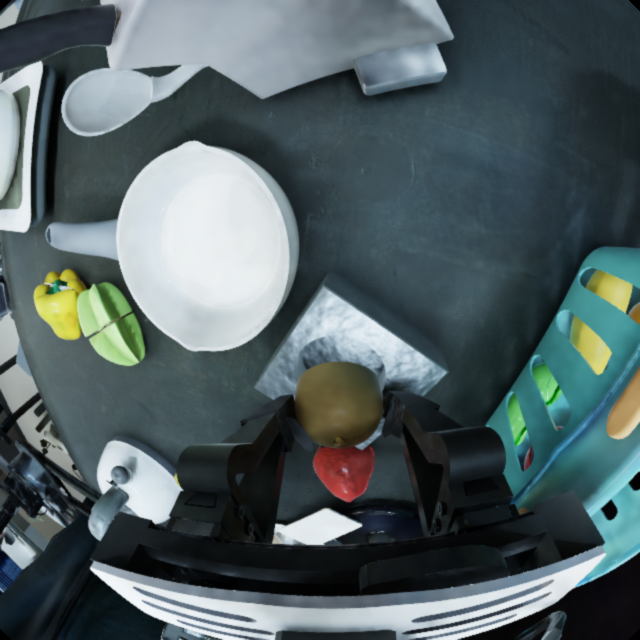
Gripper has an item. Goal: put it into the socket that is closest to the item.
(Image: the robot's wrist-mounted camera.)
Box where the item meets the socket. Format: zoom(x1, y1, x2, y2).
zoom(250, 280, 420, 450)
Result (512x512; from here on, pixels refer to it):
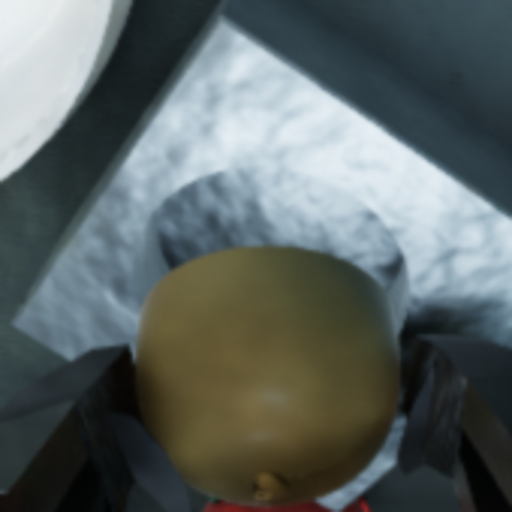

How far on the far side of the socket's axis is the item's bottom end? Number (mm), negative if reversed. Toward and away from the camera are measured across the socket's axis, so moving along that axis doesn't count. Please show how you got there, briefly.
Leading end at [264, 327], socket at [267, 292]
Gap along the axis ≈ 7.1 mm
Pushed straight in, it lands at [269, 304]
Its miss has a component of 12.0 px away from the camera
Scale that way ≈ 4.36 px/mm
Offset = 12.0 / 4.36 = 2.8 mm
=> 2.8

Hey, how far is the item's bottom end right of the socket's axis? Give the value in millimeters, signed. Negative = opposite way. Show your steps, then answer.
Leading end at [264, 327], socket at [267, 292]
Gap along the axis ≈ 7.1 mm
Pushed straight in, it lands at [269, 304]
Its miss has a component of 3.7 px right
Scale that way ≈ 5.39 px/mm
Offset = 3.7 / 5.39 = 0.7 mm
=> 0.7

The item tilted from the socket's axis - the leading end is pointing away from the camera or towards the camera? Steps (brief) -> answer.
Leading end at [264, 327]
30 mm back along its center line: [270, 474]
If it were straight, that would be at [242, 442]
The difference has a component of 32.9 px away from the camera
At about 4.38 px/mm, that's 32.9 / 4.38 = 7.5 mm
Its tail end leans asin(7.5 / 30) = 14° that way, so its leading end points towards the camera
=> Towards

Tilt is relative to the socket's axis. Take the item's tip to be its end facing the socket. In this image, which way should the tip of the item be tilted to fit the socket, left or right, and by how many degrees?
Right, 11 degrees

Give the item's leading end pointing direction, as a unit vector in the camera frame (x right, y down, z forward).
[0.00, -0.64, 0.77]

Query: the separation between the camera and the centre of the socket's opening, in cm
17.2 cm
